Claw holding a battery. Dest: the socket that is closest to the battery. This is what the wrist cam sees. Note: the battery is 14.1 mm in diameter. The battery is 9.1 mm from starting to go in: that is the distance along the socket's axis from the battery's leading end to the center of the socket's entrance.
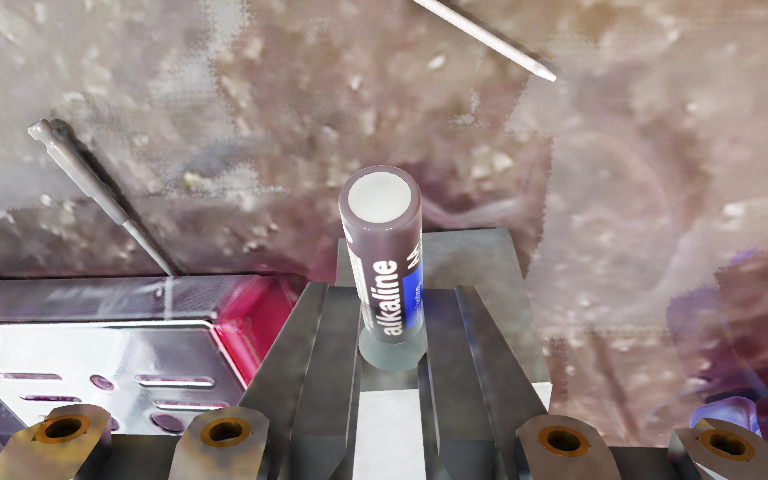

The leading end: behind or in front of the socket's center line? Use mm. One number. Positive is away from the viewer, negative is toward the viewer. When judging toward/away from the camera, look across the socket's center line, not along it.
-2
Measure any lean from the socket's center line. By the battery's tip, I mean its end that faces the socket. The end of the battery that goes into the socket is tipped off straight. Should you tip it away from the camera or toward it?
toward
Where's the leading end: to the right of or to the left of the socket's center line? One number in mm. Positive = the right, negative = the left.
0
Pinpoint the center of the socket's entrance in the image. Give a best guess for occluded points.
(397, 340)
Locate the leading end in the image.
(394, 320)
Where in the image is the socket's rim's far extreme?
(394, 311)
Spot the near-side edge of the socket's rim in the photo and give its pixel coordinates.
(400, 371)
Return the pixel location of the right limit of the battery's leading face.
(422, 317)
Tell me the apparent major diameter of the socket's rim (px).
78 px
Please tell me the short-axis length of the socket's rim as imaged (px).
59 px
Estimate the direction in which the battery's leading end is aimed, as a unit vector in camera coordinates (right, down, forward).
[0.06, 0.53, 0.84]
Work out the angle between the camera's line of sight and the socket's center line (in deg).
41°
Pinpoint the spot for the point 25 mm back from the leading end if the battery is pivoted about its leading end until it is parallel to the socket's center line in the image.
(386, 239)
